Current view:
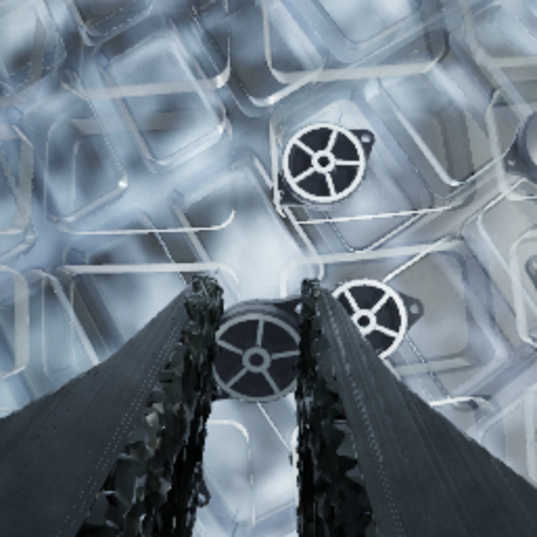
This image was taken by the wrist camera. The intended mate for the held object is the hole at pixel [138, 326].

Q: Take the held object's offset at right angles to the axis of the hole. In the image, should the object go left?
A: Yes
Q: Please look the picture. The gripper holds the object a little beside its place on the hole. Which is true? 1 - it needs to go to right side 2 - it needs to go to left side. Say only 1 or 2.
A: 2
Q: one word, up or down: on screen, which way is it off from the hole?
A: down
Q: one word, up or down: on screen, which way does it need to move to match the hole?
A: up
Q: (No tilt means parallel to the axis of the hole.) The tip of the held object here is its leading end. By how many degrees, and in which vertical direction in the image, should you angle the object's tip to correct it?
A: 18° down
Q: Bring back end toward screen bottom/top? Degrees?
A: Toward screen top, 18°
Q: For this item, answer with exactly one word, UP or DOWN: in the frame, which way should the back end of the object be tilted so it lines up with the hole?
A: UP
